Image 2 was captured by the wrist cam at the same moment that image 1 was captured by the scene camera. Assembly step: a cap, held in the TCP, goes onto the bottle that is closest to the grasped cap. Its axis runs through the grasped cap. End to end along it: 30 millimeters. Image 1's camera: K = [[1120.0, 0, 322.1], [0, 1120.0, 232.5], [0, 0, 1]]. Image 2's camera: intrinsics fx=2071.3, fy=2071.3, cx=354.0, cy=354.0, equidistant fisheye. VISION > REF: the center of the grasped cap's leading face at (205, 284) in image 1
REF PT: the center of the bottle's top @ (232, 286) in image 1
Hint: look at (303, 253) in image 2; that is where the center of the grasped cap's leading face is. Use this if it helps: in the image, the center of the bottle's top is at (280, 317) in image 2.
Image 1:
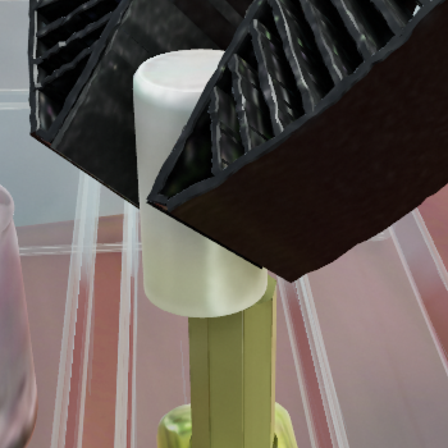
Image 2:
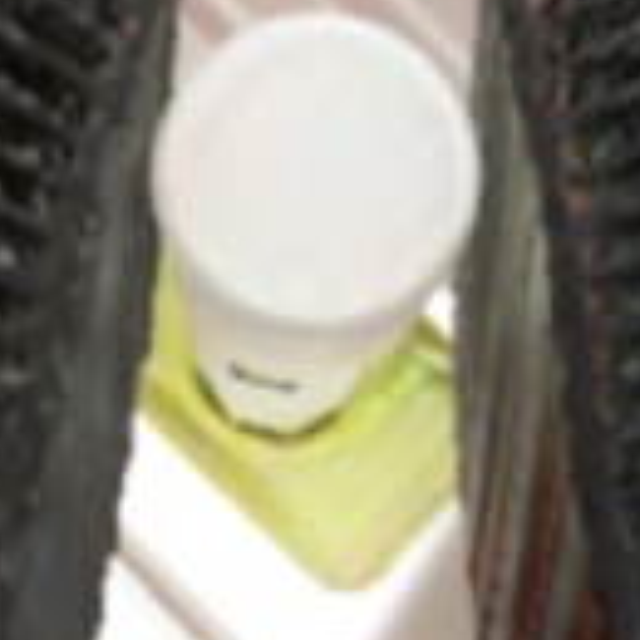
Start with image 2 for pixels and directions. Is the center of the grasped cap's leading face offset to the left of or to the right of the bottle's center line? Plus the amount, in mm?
Right, 1.4 mm

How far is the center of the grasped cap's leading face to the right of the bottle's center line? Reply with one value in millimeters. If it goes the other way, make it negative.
1.4

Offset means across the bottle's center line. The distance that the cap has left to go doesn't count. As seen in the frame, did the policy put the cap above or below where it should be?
Above

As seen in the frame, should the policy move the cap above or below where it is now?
Below

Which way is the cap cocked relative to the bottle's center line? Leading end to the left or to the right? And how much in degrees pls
0°
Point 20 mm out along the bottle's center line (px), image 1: (231, 151)
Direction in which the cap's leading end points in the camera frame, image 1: [-0.02, 0.88, 0.48]
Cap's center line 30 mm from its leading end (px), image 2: (317, 168)
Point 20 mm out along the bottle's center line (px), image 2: (281, 280)
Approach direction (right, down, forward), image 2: [-0.04, 0.08, 1.00]
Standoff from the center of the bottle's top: 1.6 mm
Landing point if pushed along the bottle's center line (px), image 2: (303, 257)
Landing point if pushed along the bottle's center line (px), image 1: (206, 294)

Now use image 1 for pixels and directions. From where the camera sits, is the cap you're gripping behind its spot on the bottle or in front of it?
In front

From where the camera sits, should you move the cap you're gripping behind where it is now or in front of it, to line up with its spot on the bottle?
Behind

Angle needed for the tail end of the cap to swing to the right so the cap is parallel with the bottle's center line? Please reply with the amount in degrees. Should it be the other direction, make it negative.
1
